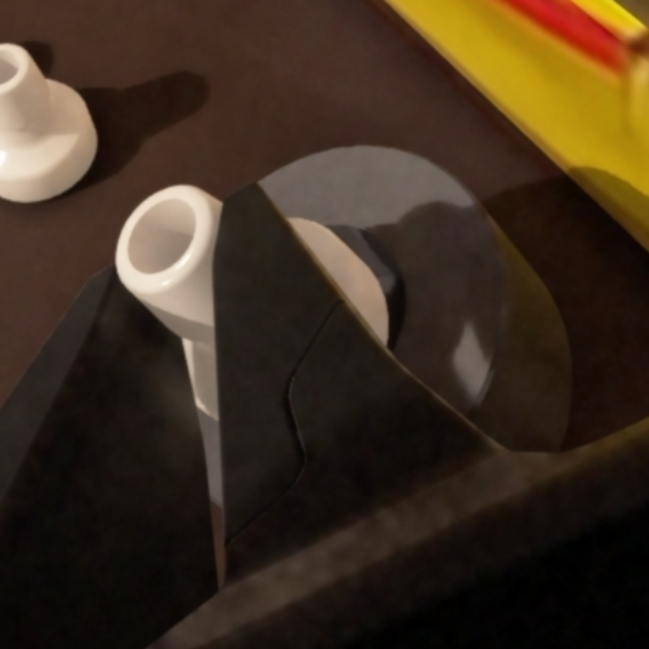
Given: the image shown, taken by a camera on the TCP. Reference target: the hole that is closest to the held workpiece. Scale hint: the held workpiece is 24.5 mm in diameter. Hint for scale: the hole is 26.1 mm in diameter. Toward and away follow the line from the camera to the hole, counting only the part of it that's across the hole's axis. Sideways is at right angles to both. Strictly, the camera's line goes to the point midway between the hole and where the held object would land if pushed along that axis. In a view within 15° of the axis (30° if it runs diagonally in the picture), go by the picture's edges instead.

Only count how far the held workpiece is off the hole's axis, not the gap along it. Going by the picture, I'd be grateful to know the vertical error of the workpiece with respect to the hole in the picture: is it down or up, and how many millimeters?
Down, 4.0 mm

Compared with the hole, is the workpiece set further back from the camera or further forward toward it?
Further forward

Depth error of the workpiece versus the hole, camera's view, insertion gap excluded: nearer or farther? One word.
nearer
